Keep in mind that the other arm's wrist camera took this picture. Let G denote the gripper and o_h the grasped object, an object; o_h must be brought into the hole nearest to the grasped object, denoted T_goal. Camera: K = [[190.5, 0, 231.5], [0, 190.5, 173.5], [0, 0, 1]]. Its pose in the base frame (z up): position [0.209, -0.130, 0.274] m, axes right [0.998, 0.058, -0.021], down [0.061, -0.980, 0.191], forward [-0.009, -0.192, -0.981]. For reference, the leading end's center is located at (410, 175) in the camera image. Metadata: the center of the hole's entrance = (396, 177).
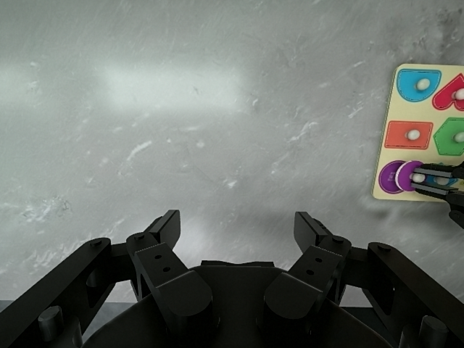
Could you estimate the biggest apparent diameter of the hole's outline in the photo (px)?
33

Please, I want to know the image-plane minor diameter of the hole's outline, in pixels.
28

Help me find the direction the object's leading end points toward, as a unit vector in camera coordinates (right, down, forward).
[-0.05, -0.20, 0.98]

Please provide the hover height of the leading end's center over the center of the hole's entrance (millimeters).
10.1

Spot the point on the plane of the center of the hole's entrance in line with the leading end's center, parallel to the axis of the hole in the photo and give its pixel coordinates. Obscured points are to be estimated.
(403, 174)

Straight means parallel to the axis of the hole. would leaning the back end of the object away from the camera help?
no

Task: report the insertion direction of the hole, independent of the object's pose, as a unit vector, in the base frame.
[0.00, 0.00, -1.00]

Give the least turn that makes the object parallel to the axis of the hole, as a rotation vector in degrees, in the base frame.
[0, -4, 0]

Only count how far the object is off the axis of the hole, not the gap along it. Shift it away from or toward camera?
Toward

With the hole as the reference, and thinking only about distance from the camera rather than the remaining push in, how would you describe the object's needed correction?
Closer to the camera

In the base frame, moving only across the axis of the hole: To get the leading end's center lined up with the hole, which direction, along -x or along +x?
-x
